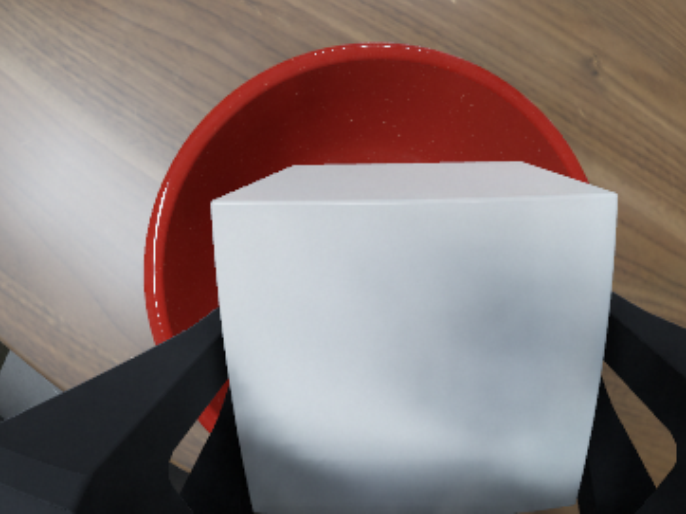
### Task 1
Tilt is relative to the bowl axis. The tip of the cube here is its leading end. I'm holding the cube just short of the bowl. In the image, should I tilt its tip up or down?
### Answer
Down
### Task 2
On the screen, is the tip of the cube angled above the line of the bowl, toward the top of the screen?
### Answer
Yes
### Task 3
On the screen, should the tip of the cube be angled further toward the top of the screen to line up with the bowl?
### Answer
No
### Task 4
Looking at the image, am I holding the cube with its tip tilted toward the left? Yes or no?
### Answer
No
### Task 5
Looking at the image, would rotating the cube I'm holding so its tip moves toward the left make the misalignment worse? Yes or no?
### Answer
No
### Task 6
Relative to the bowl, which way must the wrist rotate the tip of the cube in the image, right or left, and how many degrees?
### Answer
Left, 11 degrees
